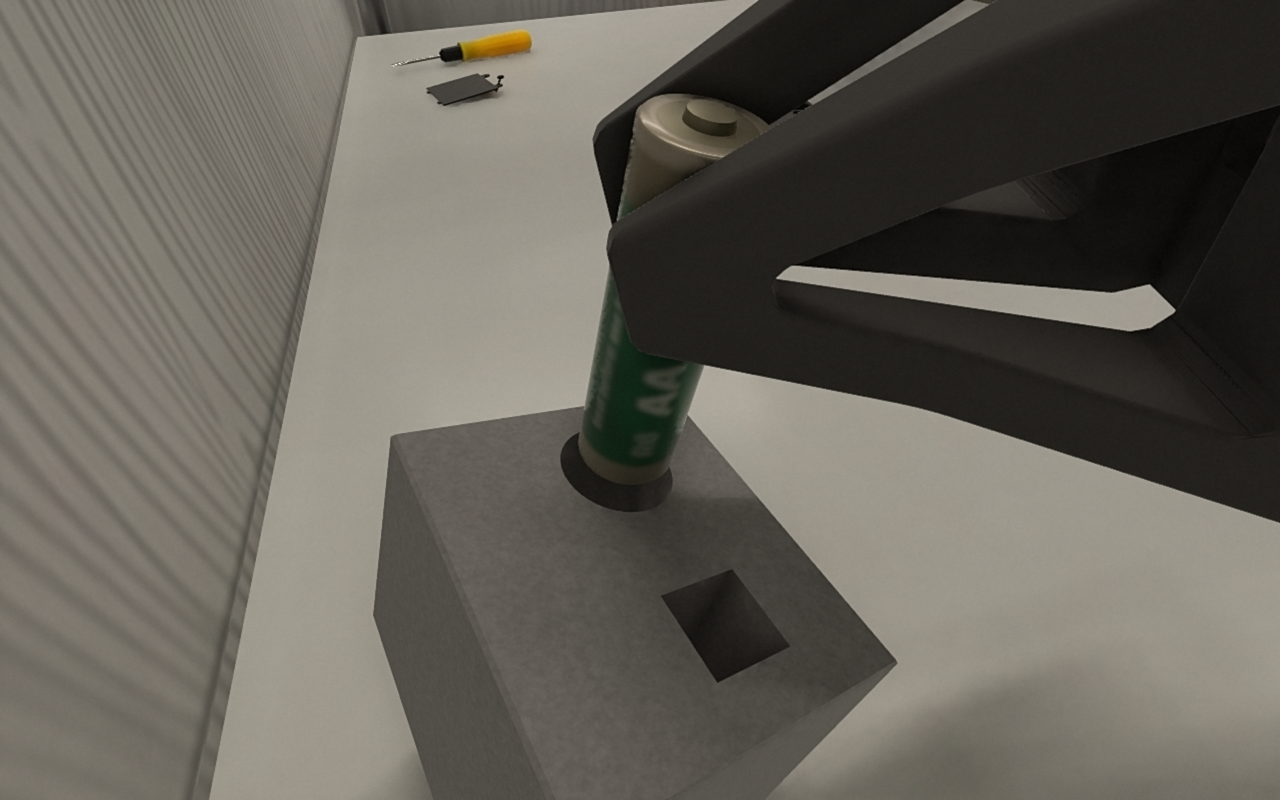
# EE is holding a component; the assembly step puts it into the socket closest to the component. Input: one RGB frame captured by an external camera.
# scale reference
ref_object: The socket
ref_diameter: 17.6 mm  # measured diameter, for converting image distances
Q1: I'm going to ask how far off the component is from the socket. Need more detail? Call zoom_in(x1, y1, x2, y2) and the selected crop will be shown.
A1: zoom_in(450, 260, 760, 570)
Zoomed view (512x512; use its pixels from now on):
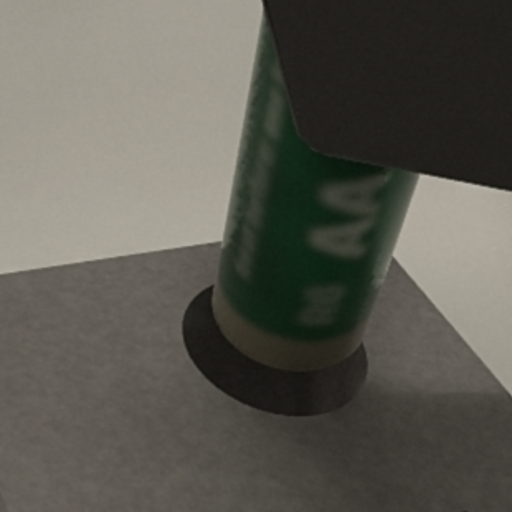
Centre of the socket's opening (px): [276, 342]
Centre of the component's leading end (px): [289, 313]
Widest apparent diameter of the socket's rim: 193 px
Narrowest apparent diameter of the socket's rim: 128 px
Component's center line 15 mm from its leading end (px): [320, 194]
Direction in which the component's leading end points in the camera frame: [-0.18, 0.69, 0.70]
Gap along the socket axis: 3.7 mm
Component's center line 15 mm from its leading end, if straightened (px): [340, 181]
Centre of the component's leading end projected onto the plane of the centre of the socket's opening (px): [278, 342]
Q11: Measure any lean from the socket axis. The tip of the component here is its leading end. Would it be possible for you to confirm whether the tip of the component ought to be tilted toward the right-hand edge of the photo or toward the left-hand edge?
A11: It ought to be tilted toward the left-hand edge.
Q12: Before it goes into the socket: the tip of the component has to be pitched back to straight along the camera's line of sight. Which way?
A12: Toward the lens
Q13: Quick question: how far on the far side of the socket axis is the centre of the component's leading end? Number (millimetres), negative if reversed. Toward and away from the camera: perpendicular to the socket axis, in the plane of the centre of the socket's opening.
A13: 0.1
